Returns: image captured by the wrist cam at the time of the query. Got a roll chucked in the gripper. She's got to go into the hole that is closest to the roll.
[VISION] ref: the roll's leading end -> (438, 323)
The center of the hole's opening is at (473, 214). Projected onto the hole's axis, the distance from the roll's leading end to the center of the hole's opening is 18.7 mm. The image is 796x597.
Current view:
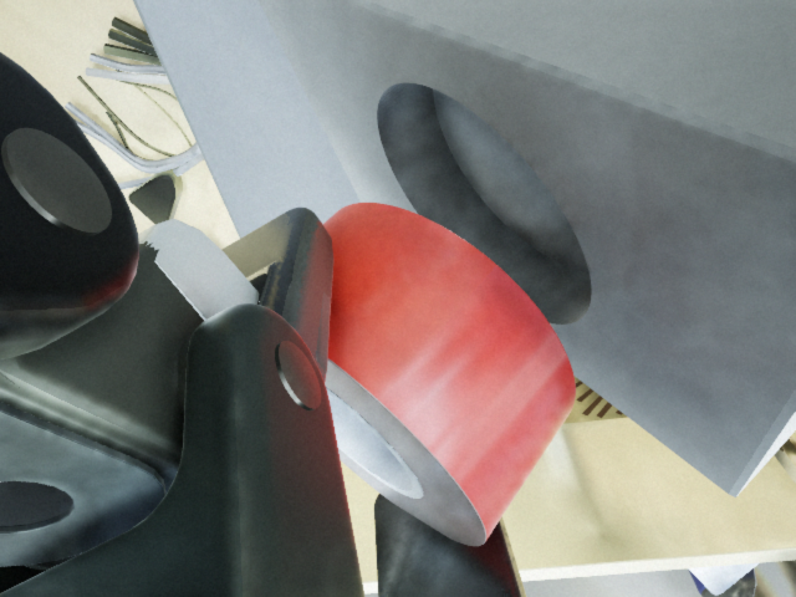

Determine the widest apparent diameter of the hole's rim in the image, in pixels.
300
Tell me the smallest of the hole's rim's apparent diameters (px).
118
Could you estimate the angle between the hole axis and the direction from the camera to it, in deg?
68
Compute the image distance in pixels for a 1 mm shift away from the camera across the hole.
2.1
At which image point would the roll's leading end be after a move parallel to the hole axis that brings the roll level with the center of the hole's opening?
(514, 255)
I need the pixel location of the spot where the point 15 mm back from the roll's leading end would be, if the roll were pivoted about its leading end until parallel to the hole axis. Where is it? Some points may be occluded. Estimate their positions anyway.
(373, 382)
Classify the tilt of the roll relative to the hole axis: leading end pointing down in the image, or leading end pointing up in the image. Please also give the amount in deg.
6 degrees up
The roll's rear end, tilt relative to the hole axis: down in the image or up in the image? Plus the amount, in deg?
6 degrees down
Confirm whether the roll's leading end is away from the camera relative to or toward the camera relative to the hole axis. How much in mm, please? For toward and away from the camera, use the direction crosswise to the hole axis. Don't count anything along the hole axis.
1.7 mm toward
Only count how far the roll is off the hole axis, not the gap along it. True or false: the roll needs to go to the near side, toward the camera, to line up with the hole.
False
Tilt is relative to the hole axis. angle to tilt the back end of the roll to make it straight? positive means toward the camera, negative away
-14°
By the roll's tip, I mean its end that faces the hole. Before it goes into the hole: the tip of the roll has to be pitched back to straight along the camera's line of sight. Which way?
Toward the lens
